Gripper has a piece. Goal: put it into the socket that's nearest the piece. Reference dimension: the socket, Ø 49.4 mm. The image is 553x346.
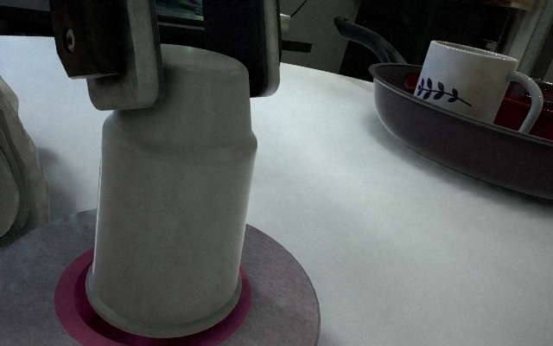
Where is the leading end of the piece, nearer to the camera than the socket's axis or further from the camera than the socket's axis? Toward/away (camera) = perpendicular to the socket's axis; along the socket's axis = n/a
nearer

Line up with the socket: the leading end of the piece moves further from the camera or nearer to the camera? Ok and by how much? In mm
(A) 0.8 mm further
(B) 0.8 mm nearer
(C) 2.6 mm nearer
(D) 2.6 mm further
D
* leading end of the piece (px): [166, 283]
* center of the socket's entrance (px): [159, 285]
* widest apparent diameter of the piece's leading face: 154 px
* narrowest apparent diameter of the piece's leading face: 100 px
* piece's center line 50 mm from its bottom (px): [183, 134]
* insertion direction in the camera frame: [-0.18, 0.89, 0.41]
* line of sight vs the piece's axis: 50°
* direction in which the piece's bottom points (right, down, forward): [-0.19, 0.89, 0.40]
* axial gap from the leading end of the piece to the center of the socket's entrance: 3.0 mm
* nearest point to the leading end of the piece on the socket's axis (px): [159, 277]
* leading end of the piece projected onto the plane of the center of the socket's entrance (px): [166, 291]
